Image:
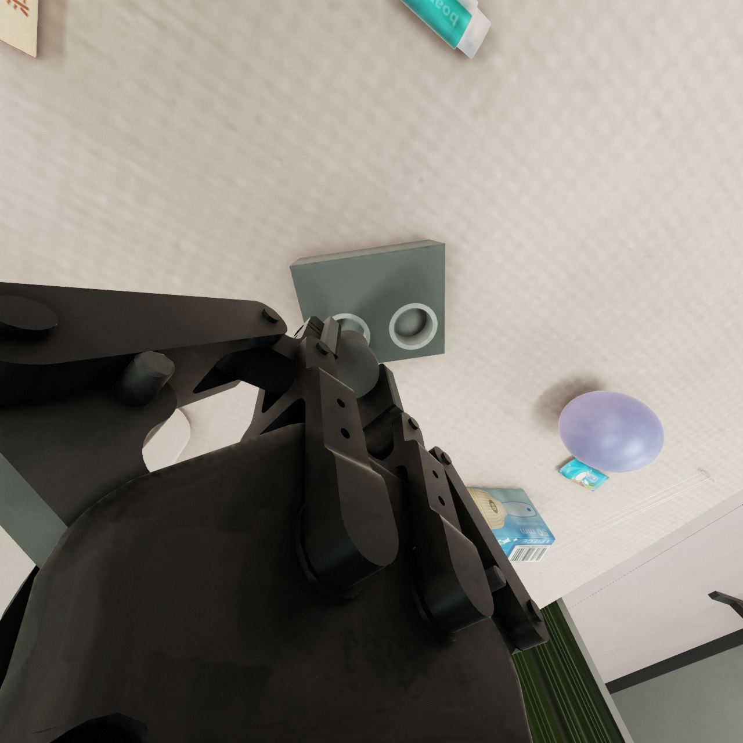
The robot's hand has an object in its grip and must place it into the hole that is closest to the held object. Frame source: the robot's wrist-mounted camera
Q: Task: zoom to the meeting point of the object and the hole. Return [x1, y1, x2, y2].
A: [300, 270, 400, 370]
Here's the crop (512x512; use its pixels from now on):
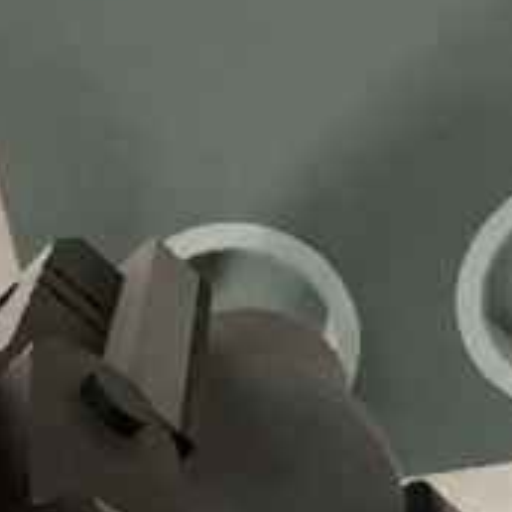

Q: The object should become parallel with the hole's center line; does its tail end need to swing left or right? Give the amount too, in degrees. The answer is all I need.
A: right, 2.9 deg

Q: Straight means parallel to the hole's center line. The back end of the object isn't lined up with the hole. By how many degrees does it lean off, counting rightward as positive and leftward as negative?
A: -2.9°
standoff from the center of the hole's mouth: 18.0 mm

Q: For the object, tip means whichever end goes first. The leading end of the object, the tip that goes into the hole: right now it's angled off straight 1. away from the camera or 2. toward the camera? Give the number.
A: 2

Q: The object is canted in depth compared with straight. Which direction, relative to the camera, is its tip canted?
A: Toward the camera
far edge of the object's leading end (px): (250, 482)
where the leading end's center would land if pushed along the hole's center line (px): (250, 332)
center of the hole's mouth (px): (234, 345)
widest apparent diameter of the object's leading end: 202 px
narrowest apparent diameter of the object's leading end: 180 px

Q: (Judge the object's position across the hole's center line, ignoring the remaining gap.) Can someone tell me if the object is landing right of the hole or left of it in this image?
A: It's landing right of it.

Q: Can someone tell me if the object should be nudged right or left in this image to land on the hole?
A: It should be nudged left.

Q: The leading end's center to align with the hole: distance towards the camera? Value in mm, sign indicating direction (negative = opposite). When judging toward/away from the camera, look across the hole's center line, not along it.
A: -1.6

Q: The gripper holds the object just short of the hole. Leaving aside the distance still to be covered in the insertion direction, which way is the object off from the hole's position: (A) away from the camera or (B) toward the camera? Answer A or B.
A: B
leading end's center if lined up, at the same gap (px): (233, 409)
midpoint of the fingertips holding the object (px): (245, 479)
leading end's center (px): (250, 395)
